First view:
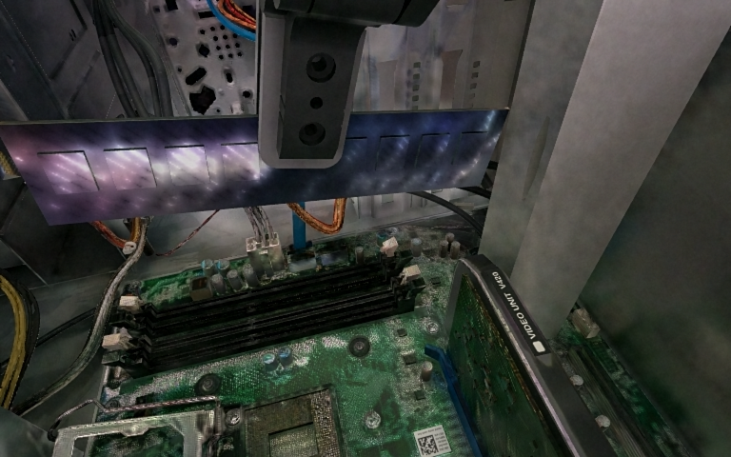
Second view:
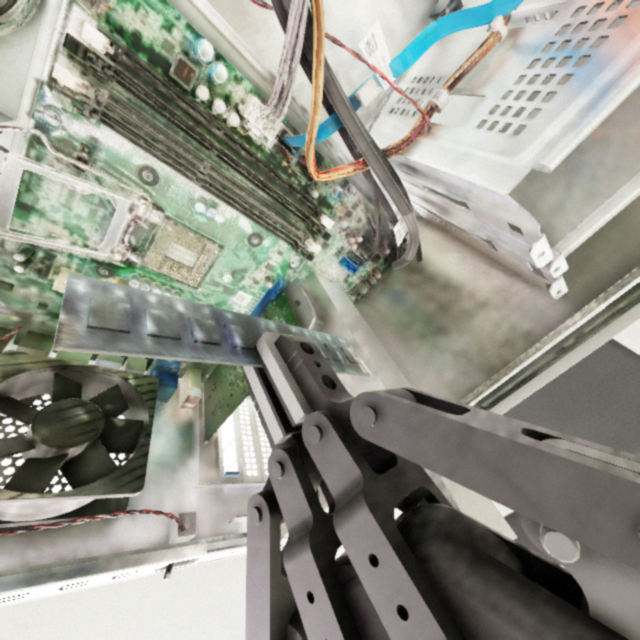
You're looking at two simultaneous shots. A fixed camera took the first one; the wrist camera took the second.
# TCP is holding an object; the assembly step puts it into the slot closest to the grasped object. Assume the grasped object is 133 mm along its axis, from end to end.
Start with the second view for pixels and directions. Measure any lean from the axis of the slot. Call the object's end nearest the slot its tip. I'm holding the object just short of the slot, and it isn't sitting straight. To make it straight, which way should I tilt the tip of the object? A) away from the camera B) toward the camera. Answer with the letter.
B
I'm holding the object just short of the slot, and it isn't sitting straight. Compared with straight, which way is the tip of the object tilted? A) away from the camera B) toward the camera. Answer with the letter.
A
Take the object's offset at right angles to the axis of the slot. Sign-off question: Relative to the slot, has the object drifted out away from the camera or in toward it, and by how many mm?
In toward the camera, 5.2 mm
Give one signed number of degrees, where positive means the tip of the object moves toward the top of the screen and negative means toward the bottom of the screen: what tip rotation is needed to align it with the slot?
-8
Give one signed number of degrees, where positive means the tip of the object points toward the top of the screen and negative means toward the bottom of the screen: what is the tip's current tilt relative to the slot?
8
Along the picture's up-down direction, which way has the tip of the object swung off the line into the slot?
Upward
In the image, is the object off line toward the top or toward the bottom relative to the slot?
Toward the top
